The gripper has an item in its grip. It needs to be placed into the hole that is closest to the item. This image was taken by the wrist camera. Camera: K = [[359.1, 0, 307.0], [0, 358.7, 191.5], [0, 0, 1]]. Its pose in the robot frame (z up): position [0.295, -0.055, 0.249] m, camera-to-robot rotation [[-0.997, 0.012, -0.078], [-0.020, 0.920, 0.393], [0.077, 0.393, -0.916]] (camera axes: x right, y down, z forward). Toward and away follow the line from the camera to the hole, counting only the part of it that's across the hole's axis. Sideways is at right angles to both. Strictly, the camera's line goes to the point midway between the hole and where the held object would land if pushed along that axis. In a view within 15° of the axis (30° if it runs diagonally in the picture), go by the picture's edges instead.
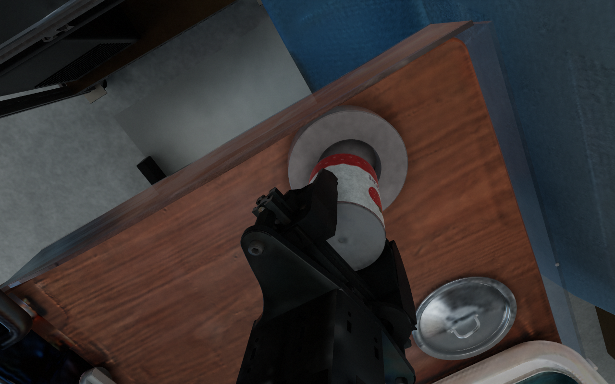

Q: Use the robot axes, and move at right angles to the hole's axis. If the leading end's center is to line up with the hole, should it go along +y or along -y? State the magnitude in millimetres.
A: -y, 2.4 mm
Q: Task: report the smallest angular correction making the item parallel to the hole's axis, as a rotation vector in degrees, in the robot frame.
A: [8, -10, 0]
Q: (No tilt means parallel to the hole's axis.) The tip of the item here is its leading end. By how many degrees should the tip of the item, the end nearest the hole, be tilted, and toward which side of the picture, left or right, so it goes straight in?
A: 12.4° to the left
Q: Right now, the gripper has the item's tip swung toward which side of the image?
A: Right
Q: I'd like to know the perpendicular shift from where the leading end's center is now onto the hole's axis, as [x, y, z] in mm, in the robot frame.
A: [-6.3, -2.4, 0.0]
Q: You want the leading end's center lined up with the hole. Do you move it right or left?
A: Right
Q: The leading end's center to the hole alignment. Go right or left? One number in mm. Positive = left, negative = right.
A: -6.7
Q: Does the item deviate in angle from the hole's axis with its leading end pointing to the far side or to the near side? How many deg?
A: Near side, 2.1 deg
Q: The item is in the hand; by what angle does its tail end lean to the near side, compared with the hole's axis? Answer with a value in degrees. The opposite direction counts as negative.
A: -2.1
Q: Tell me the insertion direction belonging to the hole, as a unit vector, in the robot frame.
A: [0.00, 0.00, -1.00]
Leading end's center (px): (343, 182)
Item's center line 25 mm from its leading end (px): (342, 203)
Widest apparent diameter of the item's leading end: 67 px
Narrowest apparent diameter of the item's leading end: 58 px
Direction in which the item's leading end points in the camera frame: [0.10, -0.51, 0.86]
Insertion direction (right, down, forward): [-0.08, -0.39, 0.92]
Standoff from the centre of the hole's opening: 15.0 mm
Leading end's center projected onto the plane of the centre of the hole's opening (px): (339, 174)
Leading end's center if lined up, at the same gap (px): (353, 179)
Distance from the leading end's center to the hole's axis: 6.7 mm
